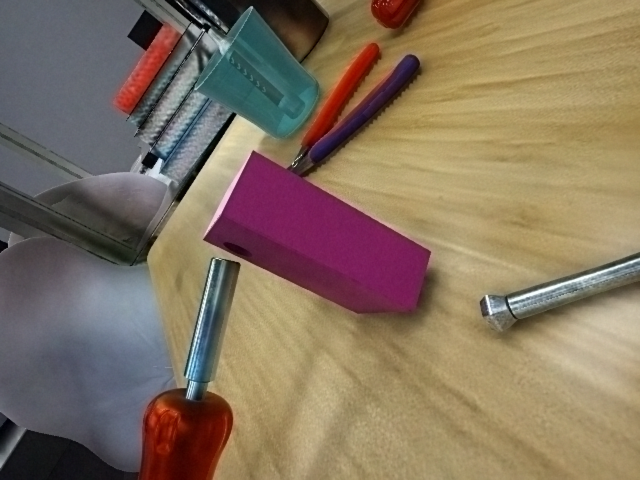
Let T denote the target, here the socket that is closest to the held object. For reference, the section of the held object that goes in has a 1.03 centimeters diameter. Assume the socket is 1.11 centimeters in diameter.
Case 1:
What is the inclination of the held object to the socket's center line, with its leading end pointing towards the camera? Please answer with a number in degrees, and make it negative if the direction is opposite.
10

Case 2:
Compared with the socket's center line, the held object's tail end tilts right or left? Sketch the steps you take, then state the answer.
Leading end at (226, 260)
50 mm back along its center line: (192, 407)
If it were straight, that would be at (157, 405)
The difference has a component of 33.6 px right
At about 3.18 px/mm, that's 33.6 / 3.18 = 10.6 mm
Its tail end leans asin(10.6 / 50) = 12° that way, so its leading end points left
Final answer: right
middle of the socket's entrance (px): (237, 249)
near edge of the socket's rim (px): (239, 246)
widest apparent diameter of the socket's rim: 32 px
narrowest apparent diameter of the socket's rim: 8 px
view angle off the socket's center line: 76 deg
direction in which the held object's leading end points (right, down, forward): [0.19, -0.97, 0.13]
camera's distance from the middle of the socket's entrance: 14.5 cm
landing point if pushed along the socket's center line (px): (232, 246)
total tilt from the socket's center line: 16 deg
